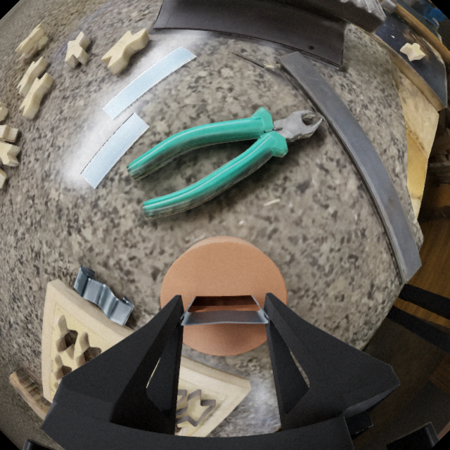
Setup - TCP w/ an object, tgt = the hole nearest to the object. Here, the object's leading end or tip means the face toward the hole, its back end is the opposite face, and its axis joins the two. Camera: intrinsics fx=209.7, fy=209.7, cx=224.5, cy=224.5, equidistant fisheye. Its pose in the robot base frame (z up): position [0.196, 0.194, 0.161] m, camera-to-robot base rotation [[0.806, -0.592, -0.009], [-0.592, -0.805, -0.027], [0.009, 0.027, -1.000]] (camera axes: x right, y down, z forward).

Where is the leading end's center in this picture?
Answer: (223, 304)
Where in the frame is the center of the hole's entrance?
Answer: (223, 305)
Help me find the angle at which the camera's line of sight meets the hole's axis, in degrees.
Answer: 24
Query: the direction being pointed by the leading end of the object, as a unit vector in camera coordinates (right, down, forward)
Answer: [-0.02, 0.13, 0.99]
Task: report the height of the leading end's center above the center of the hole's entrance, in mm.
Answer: 3.1
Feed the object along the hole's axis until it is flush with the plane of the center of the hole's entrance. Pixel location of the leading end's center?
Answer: (223, 302)
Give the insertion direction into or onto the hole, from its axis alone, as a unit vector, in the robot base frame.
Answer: [0.00, 0.00, -1.00]
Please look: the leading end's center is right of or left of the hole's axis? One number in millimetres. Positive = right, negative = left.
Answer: 0.0
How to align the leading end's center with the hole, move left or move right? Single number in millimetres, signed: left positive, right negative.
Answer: 0.0
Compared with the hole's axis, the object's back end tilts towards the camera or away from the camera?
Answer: towards
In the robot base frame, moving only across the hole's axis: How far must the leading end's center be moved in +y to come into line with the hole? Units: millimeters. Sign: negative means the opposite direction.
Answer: -1.4
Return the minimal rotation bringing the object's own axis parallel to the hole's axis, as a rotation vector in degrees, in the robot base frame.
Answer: [7, -6, 0]
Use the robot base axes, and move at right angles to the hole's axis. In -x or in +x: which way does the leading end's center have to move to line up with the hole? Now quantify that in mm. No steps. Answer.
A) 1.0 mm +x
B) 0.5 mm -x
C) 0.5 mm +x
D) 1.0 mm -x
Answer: D
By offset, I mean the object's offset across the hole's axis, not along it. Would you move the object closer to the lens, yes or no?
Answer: No
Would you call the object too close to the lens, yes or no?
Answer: Yes
